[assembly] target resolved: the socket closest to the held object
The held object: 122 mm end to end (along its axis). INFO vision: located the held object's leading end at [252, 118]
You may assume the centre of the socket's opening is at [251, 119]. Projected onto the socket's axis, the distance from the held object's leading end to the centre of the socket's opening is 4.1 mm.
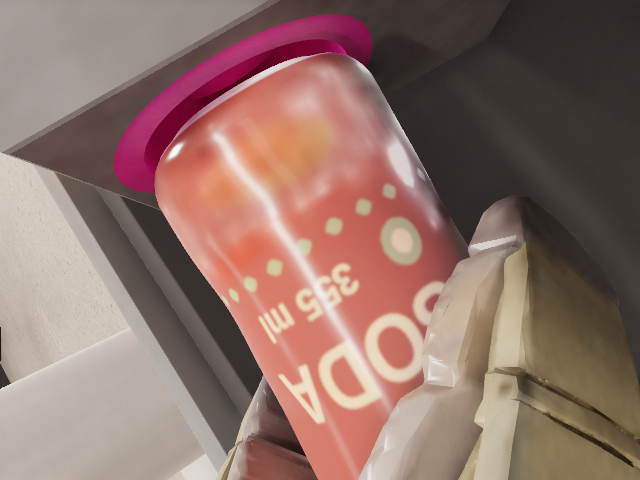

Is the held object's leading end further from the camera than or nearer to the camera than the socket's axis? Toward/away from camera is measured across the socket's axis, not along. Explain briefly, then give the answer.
Leading end at [252, 118], socket at [251, 119]
Gap along the axis ≈ 4.1 mm
Pushed straight in, it lands at [245, 105]
Its miss has a component of 14.9 px nearer to the camera
Scale that way ≈ 1.41 px/mm
Offset = 14.9 / 1.41 = 10.6 mm
Final answer: Nearer

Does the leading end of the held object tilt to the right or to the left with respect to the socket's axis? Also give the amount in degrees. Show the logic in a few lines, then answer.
Leading end at [252, 118]
50 mm back along its center line: [347, 275]
If it were straight, that would be at [342, 277]
The difference has a component of 4.9 px to the right
At about 3.78 px/mm, that's 4.9 / 3.78 = 1.3 mm
Its tail end leans asin(1.3 / 50) = 1° that way, so its leading end points to the left
Final answer: Left, 1 degree

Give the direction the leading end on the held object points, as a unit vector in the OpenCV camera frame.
[-0.52, -0.85, 0.08]

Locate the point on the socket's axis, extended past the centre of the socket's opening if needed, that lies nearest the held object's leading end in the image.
[258, 130]
